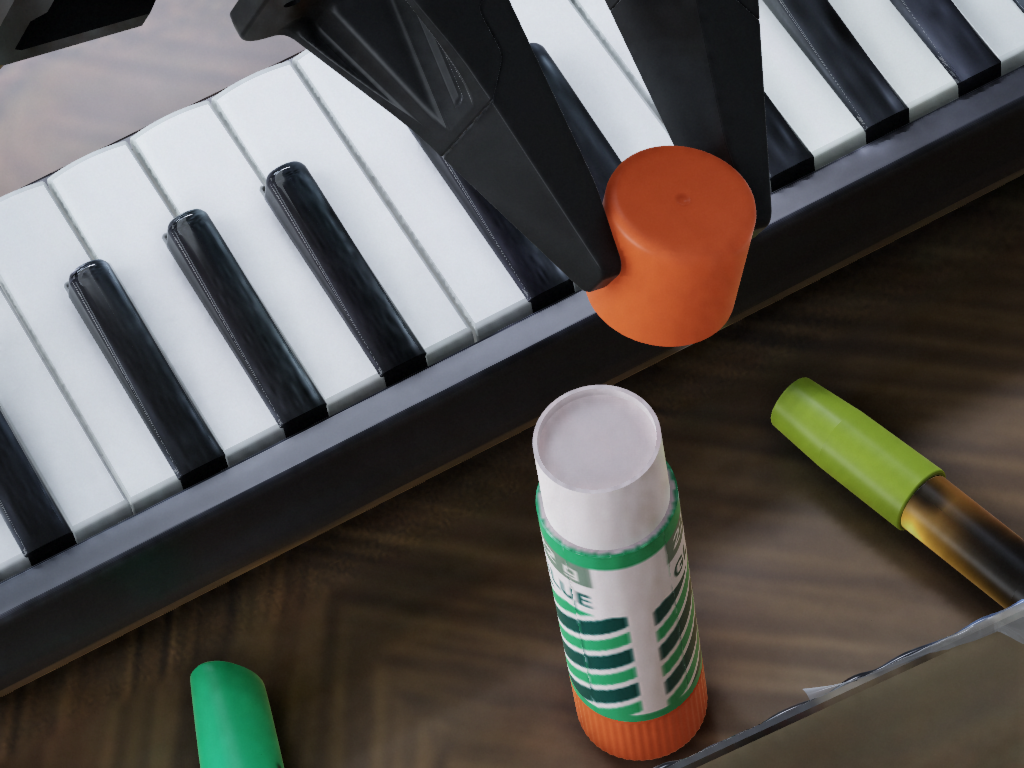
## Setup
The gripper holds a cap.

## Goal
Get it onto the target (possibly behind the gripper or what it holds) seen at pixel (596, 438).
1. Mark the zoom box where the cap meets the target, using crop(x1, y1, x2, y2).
crop(480, 130, 950, 600)
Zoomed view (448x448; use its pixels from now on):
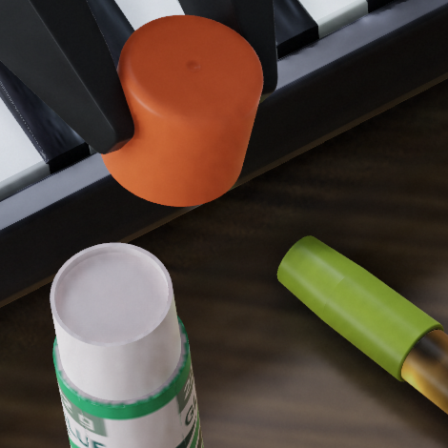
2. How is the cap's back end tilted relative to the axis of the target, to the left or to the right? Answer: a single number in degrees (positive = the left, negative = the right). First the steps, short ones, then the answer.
Leading end at [171, 151]
20 mm back along its center line: [189, 77]
If it were straight, that would be at [161, 86]
The difference has a component of 29.0 px to the right
At about 5.75 px/mm, that's 29.0 / 5.75 = 5.0 mm
Its back end leans asin(5.0 / 20) = 14° that way, so its leading end points to the left
Final answer: -14
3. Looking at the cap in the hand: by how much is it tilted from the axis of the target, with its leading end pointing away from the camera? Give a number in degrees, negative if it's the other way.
-4
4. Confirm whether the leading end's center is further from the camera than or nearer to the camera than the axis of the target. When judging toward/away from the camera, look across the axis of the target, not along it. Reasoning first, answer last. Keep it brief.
Leading end at [171, 151], target at [111, 294]
Gap along the axis ≈ 37.1 mm
Pushed straight on, it lands at [187, 265]
Its miss has a component of 17.1 px further from the camera
Scale that way ≈ 4.51 px/mm
Offset = 17.1 / 4.51 = 3.8 mm
Final answer: further
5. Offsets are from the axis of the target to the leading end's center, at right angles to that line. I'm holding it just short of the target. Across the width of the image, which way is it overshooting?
To the right.
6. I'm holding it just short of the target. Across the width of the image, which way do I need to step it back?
To the left.
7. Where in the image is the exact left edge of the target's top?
[49, 303]
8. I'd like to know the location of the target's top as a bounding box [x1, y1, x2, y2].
[49, 242, 172, 346]
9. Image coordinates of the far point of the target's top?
[103, 243]
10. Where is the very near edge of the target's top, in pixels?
[119, 346]
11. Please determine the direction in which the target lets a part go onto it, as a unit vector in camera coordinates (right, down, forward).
[0.11, 0.55, 0.83]
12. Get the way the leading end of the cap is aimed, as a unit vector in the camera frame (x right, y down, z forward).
[-0.14, 0.62, 0.77]
